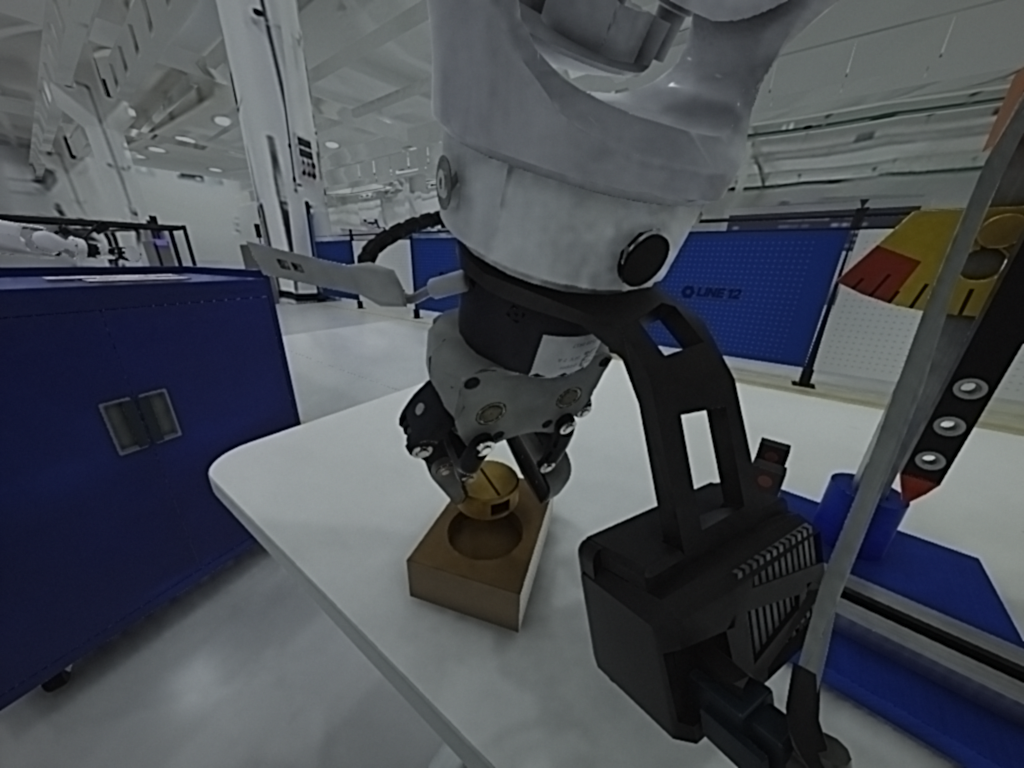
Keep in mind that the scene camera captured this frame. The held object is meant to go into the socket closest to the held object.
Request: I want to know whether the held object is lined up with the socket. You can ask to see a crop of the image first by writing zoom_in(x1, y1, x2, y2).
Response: zoom_in(400, 400, 560, 560)
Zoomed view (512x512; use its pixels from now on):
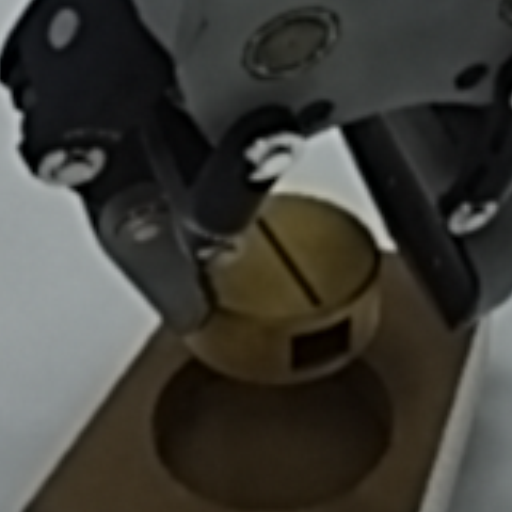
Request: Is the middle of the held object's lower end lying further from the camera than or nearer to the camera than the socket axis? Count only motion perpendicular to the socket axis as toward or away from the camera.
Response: further
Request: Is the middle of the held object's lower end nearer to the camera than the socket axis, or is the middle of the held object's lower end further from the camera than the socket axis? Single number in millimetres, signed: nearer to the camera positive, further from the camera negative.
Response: -17.9
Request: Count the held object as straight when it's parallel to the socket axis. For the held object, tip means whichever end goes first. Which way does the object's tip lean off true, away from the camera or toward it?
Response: Away
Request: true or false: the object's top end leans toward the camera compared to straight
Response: true
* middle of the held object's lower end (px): (279, 313)
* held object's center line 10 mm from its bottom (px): (279, 273)
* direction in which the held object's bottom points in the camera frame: [-0.02, 0.92, 0.39]
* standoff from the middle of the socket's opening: 8.7 mm
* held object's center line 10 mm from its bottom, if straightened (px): (279, 272)
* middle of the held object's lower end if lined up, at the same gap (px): (274, 376)
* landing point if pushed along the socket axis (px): (279, 348)
